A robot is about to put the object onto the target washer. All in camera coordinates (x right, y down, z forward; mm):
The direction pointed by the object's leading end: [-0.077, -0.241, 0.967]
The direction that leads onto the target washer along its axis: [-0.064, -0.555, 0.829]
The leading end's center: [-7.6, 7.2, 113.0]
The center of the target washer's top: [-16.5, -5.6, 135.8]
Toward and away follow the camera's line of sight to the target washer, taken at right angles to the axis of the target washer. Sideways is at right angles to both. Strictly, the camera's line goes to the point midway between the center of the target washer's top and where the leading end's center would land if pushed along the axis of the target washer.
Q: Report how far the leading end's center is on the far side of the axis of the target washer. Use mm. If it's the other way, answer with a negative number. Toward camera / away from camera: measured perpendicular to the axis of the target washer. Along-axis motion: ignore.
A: -2.5
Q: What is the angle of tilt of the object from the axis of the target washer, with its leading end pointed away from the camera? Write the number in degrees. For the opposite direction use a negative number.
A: 20
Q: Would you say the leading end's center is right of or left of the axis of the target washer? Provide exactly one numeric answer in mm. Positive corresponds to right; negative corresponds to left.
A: 7.1
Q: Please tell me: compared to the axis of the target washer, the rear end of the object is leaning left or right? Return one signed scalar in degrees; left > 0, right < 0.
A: 1
